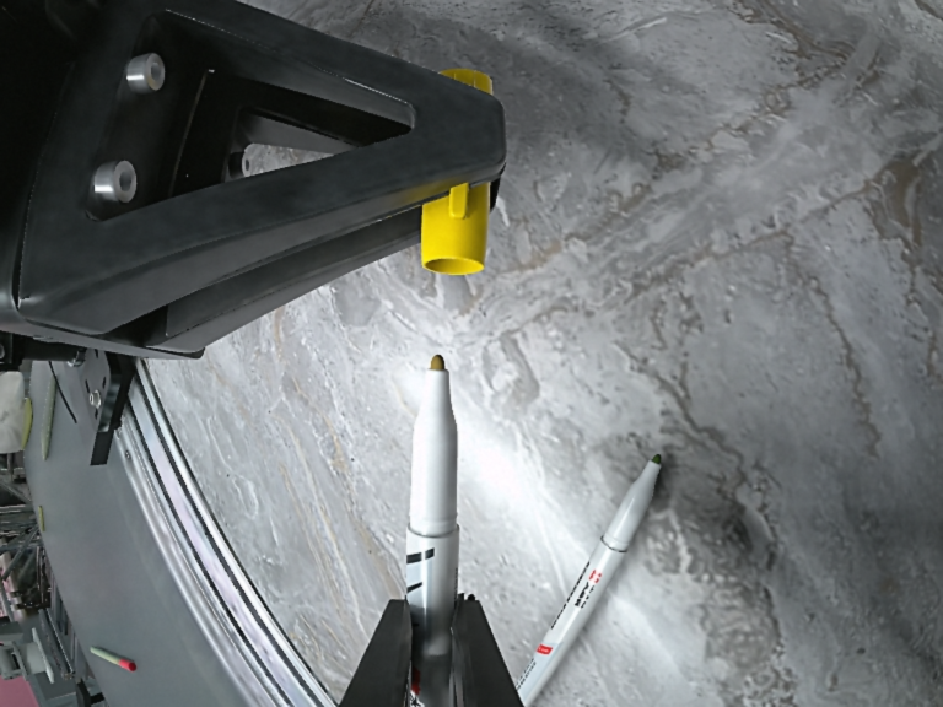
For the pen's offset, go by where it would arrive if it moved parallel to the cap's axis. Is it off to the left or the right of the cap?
left

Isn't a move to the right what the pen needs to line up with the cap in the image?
Yes

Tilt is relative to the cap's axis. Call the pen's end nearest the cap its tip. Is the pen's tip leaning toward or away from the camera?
It's leaning toward the camera.

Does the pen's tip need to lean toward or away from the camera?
It needs to lean away from the camera.

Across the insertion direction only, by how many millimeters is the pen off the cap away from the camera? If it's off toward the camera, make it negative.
+3.2 mm

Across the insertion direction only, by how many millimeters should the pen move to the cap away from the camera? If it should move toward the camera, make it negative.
-3.2 mm
